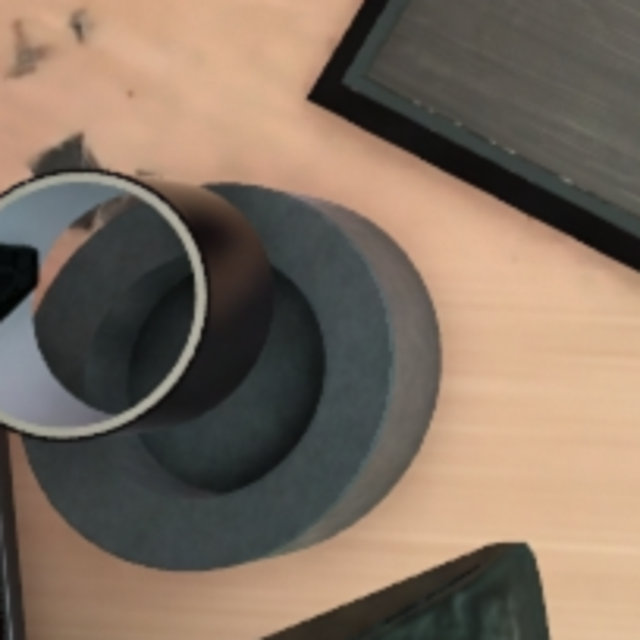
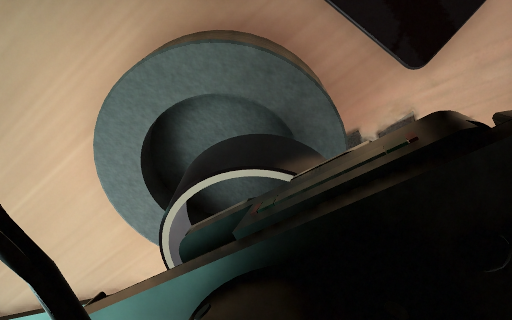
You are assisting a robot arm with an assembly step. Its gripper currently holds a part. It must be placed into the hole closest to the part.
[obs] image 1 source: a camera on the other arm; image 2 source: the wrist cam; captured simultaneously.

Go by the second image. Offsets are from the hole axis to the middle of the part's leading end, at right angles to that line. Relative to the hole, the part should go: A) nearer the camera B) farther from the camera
A

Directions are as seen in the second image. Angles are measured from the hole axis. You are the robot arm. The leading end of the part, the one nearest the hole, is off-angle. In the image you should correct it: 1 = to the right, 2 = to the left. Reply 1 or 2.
2

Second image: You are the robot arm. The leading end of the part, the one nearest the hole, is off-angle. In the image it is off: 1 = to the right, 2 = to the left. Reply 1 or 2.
1

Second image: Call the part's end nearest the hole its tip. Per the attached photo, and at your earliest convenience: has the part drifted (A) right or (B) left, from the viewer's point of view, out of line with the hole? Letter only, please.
A
